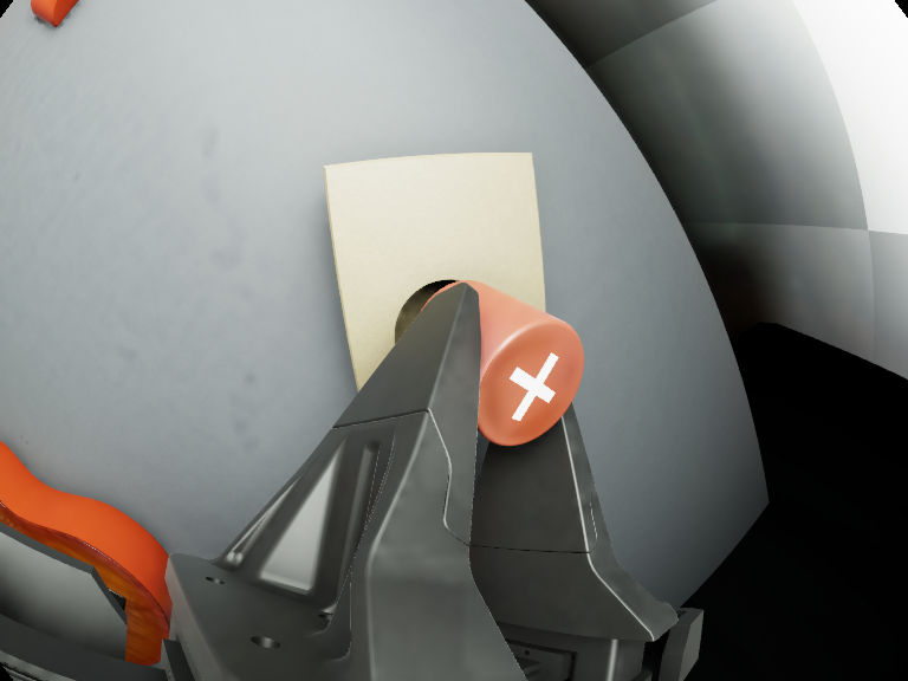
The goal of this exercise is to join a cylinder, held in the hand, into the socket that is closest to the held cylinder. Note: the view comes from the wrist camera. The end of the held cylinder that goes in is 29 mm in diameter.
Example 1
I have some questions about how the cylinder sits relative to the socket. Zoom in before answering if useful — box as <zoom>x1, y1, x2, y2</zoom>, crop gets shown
<zoom>310, 170, 580, 440</zoom>
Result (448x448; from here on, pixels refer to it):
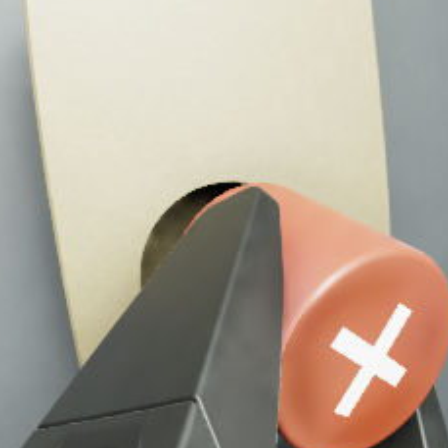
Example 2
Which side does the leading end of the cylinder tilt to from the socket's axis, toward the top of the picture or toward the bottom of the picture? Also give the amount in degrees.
up, 9 deg
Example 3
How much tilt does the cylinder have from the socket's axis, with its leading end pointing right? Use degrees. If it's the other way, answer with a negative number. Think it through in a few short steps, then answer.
Leading end at (249, 269)
30 mm back along its center line: (368, 352)
If it were straight, that would be at (327, 323)
The difference has a component of 46.8 px right
At about 7.45 px/mm, that's 46.8 / 7.45 = 6.3 mm
Its back end leans asin(6.3 / 30) = 12° that way, so its leading end points left
Answer: -12
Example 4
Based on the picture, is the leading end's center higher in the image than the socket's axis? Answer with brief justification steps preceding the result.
Leading end at (249, 269), socket at (231, 274)
Gap along the axis ≈ 5.3 mm
Pushed straight in, it lands at (240, 263)
Its miss has a component of 10.4 px toward the top of the picture
Scale that way ≈ 5.84 px/mm
Offset = 10.4 / 5.84 = 1.8 mm
Answer: yes
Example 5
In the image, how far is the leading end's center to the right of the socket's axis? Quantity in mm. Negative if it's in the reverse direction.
1.6
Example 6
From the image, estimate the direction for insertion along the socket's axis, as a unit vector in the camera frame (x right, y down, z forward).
[-0.29, -0.23, 0.93]
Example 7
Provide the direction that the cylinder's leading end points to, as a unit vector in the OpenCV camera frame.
[-0.48, -0.36, 0.80]
